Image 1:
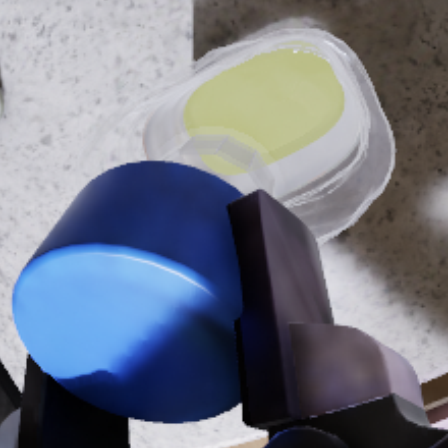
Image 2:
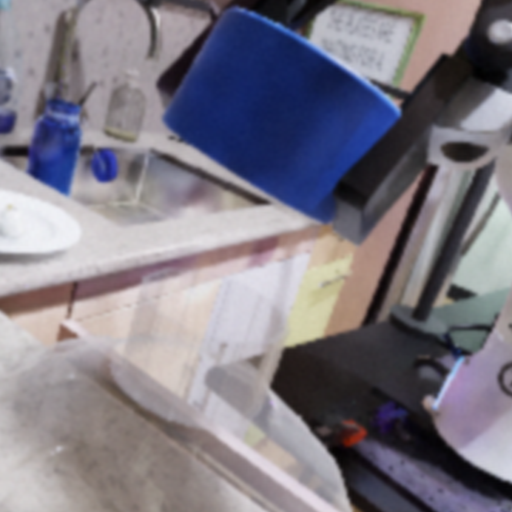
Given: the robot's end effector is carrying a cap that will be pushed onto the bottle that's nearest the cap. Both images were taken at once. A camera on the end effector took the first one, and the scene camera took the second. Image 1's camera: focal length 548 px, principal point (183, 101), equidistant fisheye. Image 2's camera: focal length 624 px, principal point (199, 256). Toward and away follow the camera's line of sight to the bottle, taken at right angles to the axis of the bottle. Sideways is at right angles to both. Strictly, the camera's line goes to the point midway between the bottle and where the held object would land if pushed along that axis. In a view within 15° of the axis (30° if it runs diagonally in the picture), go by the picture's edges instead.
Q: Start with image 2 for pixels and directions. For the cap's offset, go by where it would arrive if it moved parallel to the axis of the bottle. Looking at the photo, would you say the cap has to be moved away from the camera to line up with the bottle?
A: Yes
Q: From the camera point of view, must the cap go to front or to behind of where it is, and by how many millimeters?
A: To behind, 2.3 mm
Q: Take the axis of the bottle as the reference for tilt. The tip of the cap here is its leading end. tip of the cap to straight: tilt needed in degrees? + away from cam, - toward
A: +8°
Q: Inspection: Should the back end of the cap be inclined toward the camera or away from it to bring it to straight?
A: The back end should be inclined 8° toward the camera.
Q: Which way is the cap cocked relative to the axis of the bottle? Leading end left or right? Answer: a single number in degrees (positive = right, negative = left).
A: -15
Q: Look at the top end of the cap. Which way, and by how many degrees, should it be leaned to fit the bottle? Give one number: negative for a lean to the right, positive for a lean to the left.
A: +15°
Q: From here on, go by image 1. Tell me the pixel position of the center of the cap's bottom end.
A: (170, 252)
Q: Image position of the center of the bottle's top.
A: (200, 219)
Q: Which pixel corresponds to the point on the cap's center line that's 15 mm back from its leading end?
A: (149, 304)
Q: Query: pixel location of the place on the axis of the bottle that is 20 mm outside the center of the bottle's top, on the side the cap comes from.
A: (185, 247)
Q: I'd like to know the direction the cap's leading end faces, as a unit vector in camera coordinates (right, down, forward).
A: [0.22, -0.38, 0.90]
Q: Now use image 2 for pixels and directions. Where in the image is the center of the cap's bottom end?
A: (244, 173)
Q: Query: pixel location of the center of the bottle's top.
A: (215, 303)
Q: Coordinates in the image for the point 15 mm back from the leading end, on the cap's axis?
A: (283, 111)
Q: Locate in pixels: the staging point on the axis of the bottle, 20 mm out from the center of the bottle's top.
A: (240, 224)
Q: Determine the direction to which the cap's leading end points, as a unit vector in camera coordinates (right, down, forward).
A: [-0.52, 0.83, 0.21]
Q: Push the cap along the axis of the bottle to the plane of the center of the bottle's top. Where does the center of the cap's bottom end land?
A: (204, 303)
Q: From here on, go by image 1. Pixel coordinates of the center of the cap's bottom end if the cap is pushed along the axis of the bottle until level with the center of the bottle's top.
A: (198, 206)
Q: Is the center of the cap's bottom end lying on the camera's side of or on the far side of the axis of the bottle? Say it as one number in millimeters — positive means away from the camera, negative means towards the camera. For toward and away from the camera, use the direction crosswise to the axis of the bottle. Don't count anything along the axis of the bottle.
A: -2.6
